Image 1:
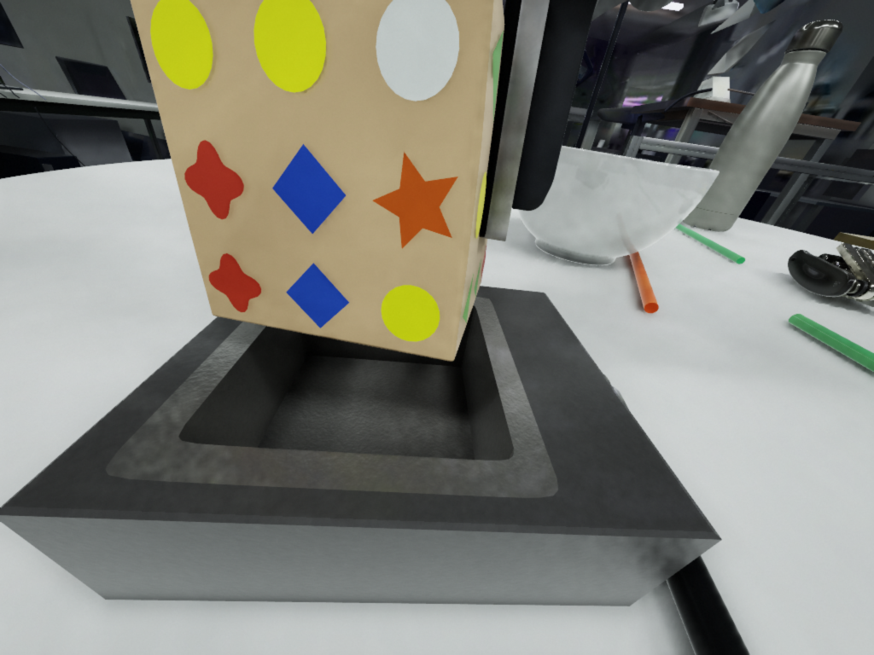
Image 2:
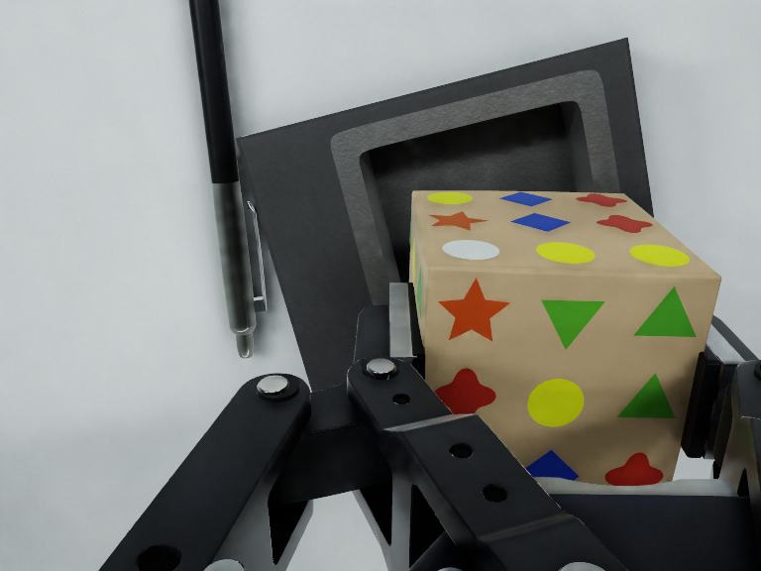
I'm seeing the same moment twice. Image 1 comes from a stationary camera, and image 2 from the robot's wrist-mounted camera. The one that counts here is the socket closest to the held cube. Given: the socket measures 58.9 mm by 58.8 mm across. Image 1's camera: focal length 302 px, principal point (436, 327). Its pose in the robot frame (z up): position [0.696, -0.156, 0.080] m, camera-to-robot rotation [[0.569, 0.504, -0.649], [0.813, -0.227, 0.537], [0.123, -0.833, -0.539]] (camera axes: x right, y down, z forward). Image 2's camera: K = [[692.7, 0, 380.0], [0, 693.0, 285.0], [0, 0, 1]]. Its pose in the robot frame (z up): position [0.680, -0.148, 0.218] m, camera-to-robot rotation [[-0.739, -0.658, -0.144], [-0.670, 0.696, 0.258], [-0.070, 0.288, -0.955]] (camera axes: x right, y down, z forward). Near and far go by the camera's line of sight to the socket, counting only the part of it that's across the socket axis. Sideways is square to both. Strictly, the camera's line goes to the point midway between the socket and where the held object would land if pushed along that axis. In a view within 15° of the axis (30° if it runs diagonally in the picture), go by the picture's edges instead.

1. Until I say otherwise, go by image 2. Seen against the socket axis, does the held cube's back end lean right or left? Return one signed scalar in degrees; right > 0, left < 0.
1
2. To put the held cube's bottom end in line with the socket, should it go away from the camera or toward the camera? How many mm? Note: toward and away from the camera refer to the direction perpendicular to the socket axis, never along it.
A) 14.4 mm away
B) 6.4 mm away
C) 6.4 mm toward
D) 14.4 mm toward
D
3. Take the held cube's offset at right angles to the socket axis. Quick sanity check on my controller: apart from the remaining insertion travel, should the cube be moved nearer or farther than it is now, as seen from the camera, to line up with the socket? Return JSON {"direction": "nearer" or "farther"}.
{"direction": "nearer"}
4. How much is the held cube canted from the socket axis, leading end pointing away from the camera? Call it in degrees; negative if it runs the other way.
-8
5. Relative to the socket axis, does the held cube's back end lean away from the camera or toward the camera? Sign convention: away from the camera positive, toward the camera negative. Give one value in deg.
8
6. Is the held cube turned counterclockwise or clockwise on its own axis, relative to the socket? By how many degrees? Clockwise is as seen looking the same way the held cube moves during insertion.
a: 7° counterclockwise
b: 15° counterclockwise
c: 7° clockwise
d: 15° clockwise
d
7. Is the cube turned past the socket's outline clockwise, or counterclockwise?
clockwise
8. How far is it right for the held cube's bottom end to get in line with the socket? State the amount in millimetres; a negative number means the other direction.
-0.3
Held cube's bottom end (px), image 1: (375, 298)
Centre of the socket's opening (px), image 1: (376, 349)
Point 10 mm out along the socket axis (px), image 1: (377, 315)
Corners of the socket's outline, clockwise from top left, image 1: (298, 287), (475, 304), (517, 462), (168, 443)
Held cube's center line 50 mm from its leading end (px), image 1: (376, 73)
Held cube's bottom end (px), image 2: (509, 287)
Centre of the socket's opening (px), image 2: (488, 233)
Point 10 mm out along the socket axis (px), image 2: (491, 241)
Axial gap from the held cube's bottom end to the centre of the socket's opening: 6.8 mm
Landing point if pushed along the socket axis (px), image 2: (506, 280)
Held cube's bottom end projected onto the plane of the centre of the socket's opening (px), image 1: (375, 319)
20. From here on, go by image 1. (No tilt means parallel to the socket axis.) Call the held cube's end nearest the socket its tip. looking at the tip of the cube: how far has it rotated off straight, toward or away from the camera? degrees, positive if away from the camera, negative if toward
-8°
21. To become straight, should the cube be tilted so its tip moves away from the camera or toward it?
It should be tilted so its tip moves away from the camera.
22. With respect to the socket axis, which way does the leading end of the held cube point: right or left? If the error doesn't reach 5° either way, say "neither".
neither
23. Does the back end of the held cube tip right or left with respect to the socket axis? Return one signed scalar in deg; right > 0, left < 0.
-1
